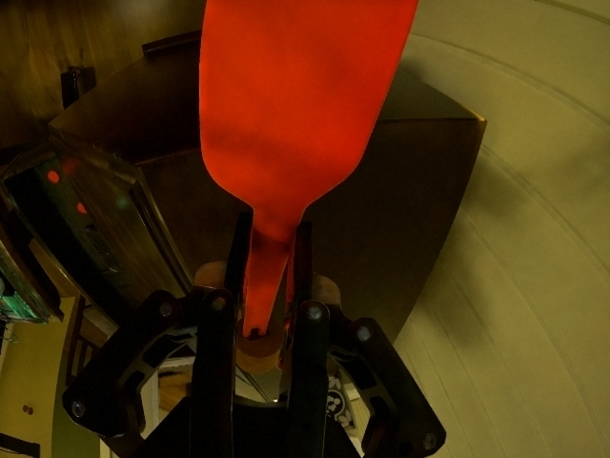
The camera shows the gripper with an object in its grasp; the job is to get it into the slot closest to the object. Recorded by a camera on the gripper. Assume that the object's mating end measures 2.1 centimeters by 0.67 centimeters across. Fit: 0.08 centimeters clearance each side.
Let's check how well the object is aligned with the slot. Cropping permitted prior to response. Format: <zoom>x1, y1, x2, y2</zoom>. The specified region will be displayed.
<zoom>210, 260, 310, 360</zoom>
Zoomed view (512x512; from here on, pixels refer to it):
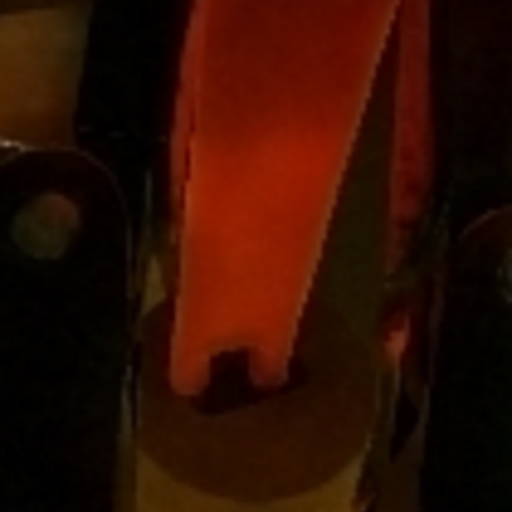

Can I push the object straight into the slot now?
Not yet. Swing the object's tail end 9° away from the camera, pivoting on its leading end. Turn it 14° counterclockwise, as seen from its tail end. Shift the object 4 mm right and 1 mm away from the camera. Then slide it straight in.

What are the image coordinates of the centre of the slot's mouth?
(249, 383)

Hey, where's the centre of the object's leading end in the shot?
(227, 377)

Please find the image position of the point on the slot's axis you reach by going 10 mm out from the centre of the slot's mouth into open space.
(252, 358)

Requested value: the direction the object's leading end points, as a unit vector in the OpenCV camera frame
[-0.21, 0.62, 0.76]

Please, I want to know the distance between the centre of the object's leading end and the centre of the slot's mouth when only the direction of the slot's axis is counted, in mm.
3 mm

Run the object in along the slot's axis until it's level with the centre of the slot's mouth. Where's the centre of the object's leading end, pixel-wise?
(226, 384)
